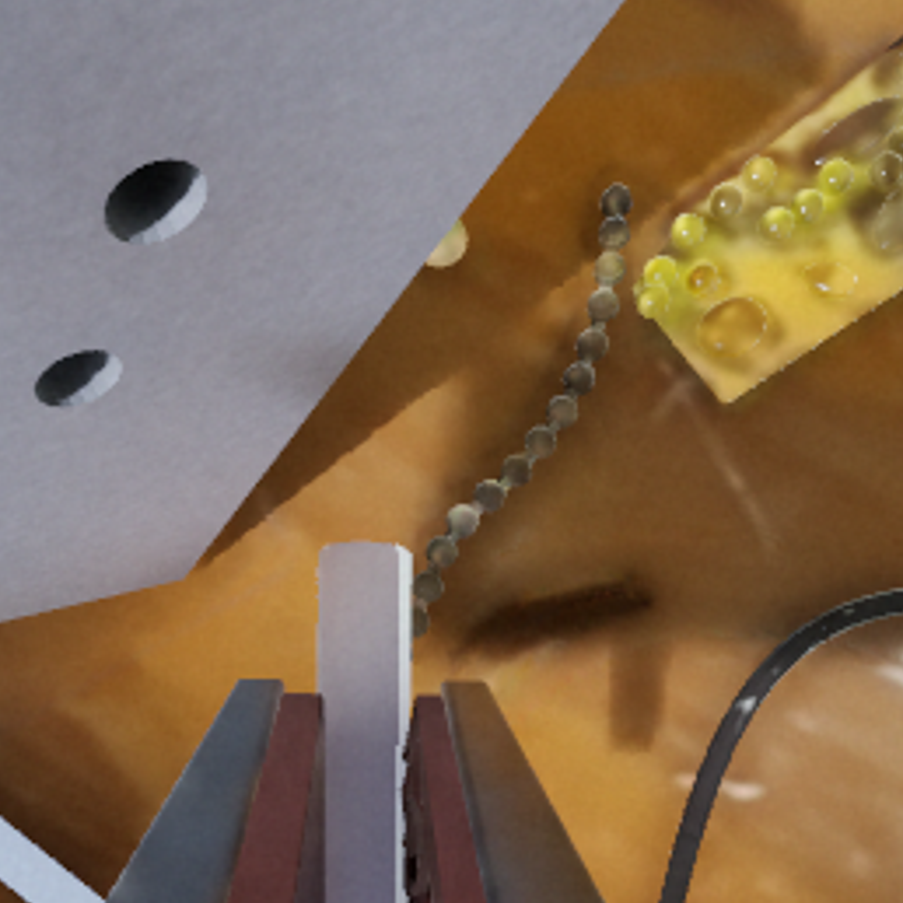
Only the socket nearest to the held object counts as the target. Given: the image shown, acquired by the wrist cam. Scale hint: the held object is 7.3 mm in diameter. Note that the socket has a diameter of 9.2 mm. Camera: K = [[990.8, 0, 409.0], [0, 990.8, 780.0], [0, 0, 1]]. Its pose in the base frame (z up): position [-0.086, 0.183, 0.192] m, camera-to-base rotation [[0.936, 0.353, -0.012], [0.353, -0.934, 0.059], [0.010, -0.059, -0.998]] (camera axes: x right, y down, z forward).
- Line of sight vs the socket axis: 55°
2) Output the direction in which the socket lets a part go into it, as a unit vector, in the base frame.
[-0.74, 0.68, 0.00]
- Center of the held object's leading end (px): (364,549)
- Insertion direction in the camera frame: [-0.45, -0.89, 0.05]
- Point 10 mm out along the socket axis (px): (209,307)
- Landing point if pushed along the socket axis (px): (165,159)
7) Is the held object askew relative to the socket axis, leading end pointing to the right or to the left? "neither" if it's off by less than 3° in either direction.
Right
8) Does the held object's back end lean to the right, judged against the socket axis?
No
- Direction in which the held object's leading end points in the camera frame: [0.01, -1.00, -0.06]
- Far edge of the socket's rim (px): (173,235)
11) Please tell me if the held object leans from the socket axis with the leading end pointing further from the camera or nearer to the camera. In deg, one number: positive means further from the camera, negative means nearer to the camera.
-5
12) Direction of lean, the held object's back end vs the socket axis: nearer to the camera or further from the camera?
Further
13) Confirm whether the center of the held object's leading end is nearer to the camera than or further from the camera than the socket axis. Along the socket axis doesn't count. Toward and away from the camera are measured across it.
Nearer
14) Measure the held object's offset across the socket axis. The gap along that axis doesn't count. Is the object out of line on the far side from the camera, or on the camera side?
On the camera side, 4 mm.
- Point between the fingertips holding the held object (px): (362,818)
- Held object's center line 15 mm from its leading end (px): (363,742)
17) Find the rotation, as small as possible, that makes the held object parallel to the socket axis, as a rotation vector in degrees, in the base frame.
[-5, -5, 27]
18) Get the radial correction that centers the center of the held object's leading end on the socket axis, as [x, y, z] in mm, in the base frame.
[-1.3, -1.4, -4.2]
